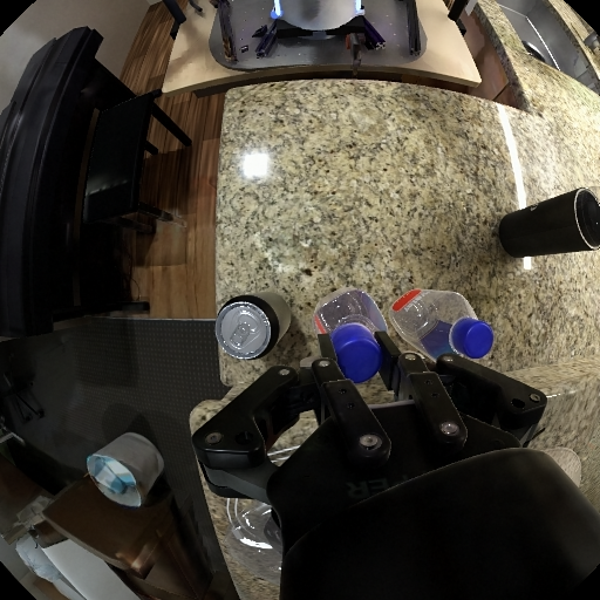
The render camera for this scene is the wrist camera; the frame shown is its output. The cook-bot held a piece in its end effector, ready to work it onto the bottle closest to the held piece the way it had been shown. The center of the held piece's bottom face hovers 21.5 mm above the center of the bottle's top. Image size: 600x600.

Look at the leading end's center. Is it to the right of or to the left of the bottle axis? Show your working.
Leading end at (350, 345), bottle at (358, 340)
Gap along the axis ≈ 21.5 mm
Pushed straight on, it lands at (347, 338)
Its miss has a component of 10.4 px to the left
Scale that way ≈ 1.4 px/mm
Offset = 10.4 / 1.4 = 7.4 mm
Answer: Left
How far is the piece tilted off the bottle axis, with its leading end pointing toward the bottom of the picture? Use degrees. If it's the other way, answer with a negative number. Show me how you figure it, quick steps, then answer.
Leading end at (350, 345)
20 mm back along its center line: (356, 360)
If it were straight, that would be at (354, 353)
The difference has a component of 6.8 px toward the bottom of the picture
At about 1.72 px/mm, that's 6.8 / 1.72 = 4.0 mm
Its tail end leans asin(4.0 / 20) = 12° that way, so its leading end points toward the top of the picture
Answer: -12
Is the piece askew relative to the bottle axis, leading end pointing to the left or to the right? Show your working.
Leading end at (350, 345)
20 mm back along its center line: (356, 360)
If it were straight, that would be at (354, 353)
The difference has a component of 3.1 px to the right
At about 1.77 px/mm, that's 3.1 / 1.77 = 1.8 mm
Its tail end leans asin(1.8 / 20) = 5° that way, so its leading end points to the left
Answer: Left
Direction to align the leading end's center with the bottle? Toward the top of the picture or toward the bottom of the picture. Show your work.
Leading end at (350, 345), bottle at (358, 340)
Gap along the axis ≈ 21.5 mm
Pushed straight on, it lands at (347, 338)
Its miss has a component of 1.9 px toward the top of the picture
Scale that way ≈ 1.39 px/mm
Offset = 1.9 / 1.39 = 1.4 mm
Answer: Down
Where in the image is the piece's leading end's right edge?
(374, 344)
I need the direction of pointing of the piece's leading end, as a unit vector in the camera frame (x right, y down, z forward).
[-0.01, -0.26, 0.97]
